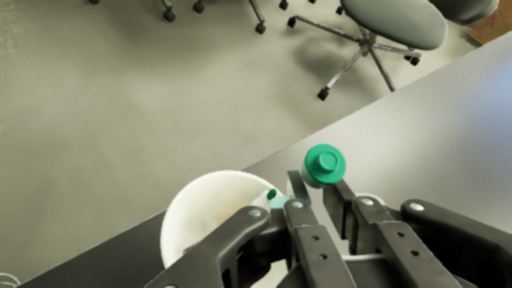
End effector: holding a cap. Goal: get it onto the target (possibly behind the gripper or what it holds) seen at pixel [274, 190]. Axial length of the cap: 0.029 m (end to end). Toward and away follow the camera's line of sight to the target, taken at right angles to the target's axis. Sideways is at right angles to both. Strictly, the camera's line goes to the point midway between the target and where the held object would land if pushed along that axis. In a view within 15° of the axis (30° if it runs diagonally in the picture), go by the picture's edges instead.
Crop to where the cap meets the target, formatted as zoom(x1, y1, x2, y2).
zoom(250, 120, 380, 250)
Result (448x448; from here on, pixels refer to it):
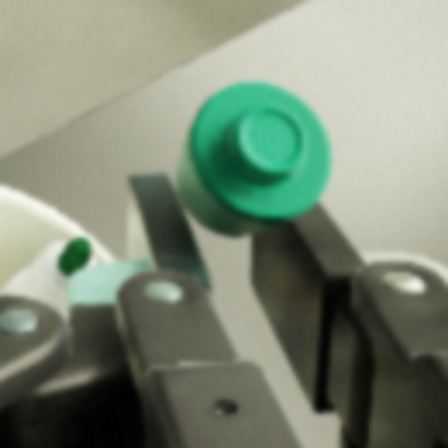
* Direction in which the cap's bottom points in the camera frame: [0.00, 0.32, 0.95]
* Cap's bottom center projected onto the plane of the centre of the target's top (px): (159, 264)
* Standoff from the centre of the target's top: 28.6 mm
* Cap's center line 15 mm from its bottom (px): (248, 159)

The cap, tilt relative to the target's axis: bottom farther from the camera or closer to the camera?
Farther
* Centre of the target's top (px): (83, 244)
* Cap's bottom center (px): (228, 184)
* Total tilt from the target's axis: 23°
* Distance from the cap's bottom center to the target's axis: 13.9 mm
